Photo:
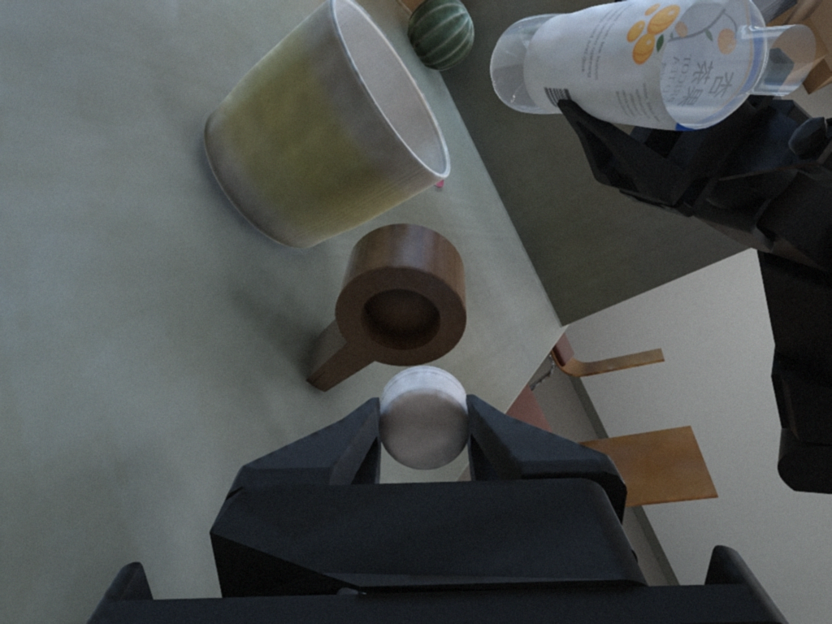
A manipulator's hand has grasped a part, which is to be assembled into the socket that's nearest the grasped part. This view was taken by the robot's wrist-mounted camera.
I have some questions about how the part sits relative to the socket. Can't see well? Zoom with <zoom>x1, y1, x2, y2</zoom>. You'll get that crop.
<zoom>260, 190, 550, 480</zoom>
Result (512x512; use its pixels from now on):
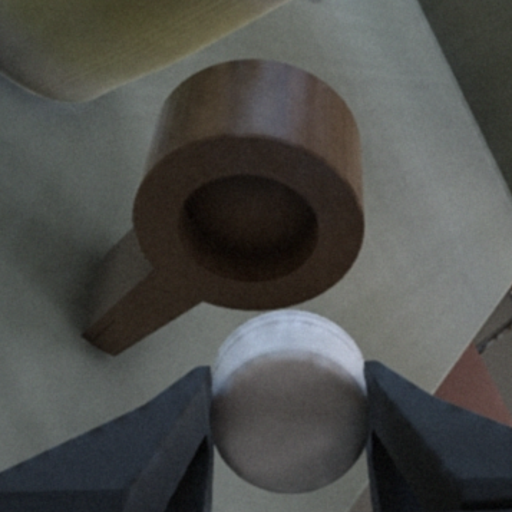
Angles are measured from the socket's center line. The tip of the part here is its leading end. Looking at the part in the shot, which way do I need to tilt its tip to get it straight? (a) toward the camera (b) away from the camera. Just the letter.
a
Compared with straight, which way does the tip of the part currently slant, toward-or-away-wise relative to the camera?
Away from the camera
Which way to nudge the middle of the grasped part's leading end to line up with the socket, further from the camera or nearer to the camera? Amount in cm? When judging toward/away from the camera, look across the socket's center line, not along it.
0.7 cm nearer
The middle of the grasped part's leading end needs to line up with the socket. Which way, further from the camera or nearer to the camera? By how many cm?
0.7 cm nearer
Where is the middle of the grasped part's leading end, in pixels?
(289, 383)
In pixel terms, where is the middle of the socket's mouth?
(247, 230)
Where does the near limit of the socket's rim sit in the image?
(250, 174)
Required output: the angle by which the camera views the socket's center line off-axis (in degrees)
40.9
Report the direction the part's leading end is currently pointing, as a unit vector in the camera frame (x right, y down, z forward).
[0.00, -0.24, 0.97]
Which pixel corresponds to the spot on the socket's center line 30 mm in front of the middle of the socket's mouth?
(237, 327)
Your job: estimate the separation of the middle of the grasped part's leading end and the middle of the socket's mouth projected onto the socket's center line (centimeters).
3.7
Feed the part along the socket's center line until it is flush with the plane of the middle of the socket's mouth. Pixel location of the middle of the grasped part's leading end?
(294, 258)
